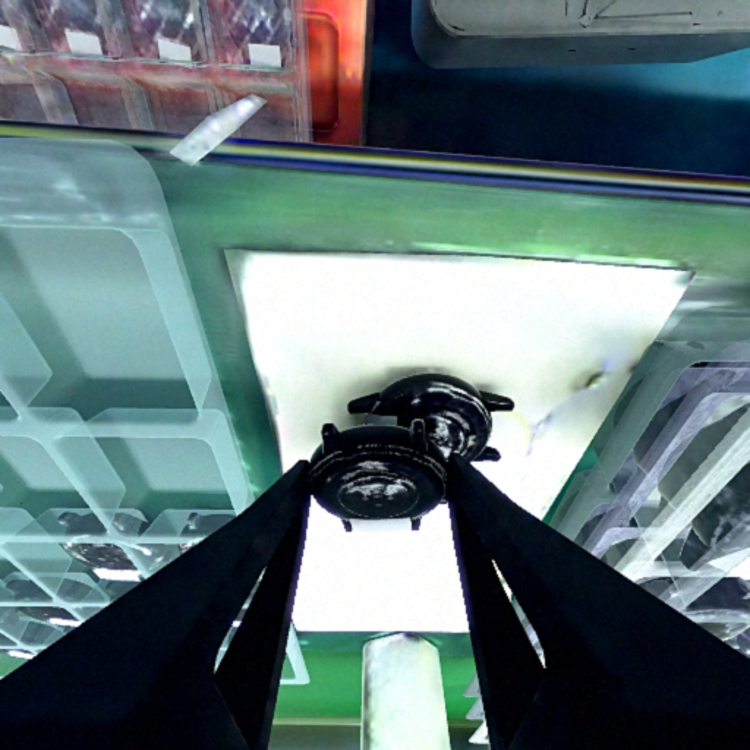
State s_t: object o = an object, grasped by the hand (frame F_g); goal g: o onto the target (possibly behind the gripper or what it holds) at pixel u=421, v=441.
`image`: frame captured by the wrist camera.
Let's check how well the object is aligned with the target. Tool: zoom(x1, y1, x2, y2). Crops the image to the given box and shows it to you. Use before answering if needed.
zoom(180, 320, 510, 650)
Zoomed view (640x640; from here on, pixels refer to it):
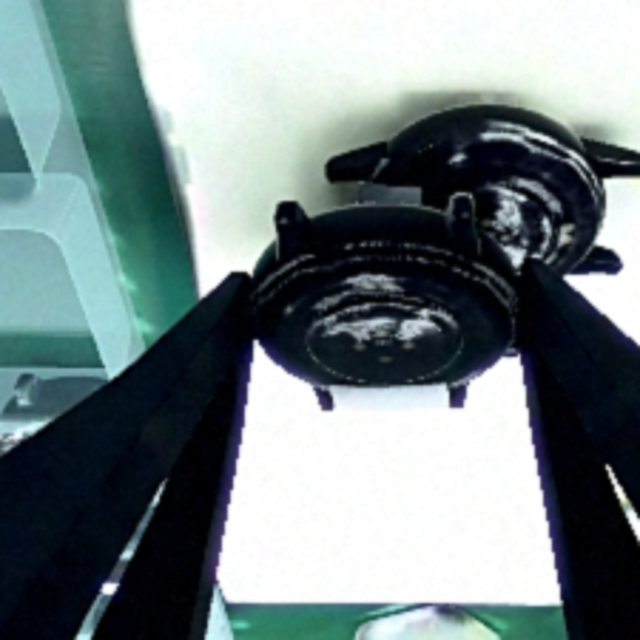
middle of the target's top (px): [468, 235]
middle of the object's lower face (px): [384, 282]
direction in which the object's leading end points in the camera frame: [0.01, -0.63, 0.77]
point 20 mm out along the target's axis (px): [484, 332]
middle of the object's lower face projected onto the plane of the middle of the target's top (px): [384, 255]
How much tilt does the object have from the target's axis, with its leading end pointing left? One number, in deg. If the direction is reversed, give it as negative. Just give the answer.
-1
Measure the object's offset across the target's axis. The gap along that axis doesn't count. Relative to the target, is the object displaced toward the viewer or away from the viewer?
Away from the viewer
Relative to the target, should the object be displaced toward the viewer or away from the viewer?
Toward the viewer
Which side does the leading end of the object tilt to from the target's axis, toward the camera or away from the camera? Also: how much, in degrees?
5° toward
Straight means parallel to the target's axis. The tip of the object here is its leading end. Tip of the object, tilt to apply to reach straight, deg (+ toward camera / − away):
-5°
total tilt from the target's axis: 5°
